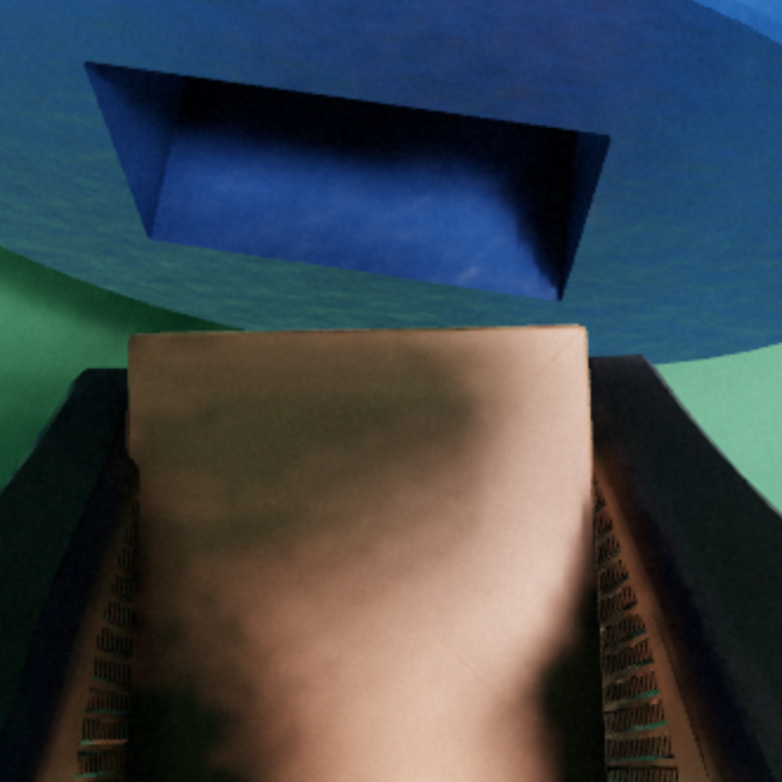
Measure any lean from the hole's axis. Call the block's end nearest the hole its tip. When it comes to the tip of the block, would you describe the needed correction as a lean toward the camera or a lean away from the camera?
Away
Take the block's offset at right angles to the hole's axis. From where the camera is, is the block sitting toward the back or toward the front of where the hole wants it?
back
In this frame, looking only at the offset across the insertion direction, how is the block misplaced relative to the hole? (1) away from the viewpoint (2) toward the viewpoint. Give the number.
1
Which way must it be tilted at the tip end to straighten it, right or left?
right
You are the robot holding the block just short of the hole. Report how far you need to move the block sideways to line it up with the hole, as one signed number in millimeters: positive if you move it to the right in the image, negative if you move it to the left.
-2.9 mm
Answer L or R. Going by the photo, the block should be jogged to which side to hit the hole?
L
